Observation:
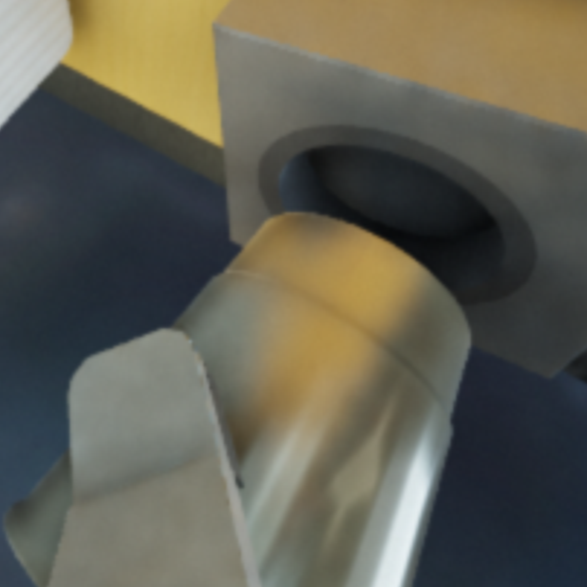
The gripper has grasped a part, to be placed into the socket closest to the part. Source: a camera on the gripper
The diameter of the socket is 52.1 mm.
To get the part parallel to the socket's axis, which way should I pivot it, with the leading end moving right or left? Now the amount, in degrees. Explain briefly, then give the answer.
Leading end at (359, 282)
30 mm back along its center line: (290, 410)
If it were straight, that would be at (307, 418)
The difference has a component of 18.6 px left
At about 5.6 px/mm, that's 18.6 / 5.6 = 3.3 mm
Its tail end leans asin(3.3 / 30) = 6° that way, so its leading end points right
So: 6 deg left

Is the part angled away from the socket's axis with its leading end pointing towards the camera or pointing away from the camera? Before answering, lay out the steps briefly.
Leading end at (359, 282)
30 mm back along its center line: (290, 410)
If it were straight, that would be at (307, 418)
The difference has a component of 1.7 px away from the camera
At about 1.4 px/mm, that's 1.7 / 1.4 = 1.2 mm
Its tail end leans asin(1.2 / 30) = 2° that way, so its leading end points towards the camera
So: towards

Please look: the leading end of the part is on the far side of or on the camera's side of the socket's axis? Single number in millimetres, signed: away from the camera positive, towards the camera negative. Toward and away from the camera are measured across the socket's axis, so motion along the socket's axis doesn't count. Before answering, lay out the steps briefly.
Leading end at (359, 282), socket at (381, 223)
Gap along the axis ≈ 16.2 mm
Pushed straight in, it lands at (382, 223)
Its miss has a component of 0.2 px towards the camera
Scale that way ≈ 2.33 px/mm
Offset = 0.2 / 2.33 = 0.1 mm
So: -0.1

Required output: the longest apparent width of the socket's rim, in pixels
239

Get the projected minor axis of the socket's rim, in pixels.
124

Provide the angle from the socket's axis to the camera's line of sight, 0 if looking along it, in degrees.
57
